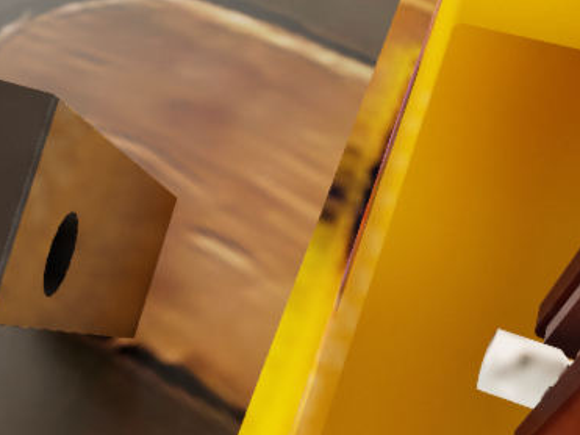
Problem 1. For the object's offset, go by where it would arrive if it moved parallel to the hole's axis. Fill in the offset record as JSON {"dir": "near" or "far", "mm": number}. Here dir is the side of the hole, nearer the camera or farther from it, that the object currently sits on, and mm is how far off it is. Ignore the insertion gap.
{"dir": "near", "mm": 4.0}
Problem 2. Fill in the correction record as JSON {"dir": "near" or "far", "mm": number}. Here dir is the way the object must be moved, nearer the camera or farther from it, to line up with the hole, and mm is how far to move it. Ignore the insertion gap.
{"dir": "far", "mm": 4.0}
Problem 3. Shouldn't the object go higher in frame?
No
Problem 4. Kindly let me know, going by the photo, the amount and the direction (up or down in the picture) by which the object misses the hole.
Up, 2.8 mm
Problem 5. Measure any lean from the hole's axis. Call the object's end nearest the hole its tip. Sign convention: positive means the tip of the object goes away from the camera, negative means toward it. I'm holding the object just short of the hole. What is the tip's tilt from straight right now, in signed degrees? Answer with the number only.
-3
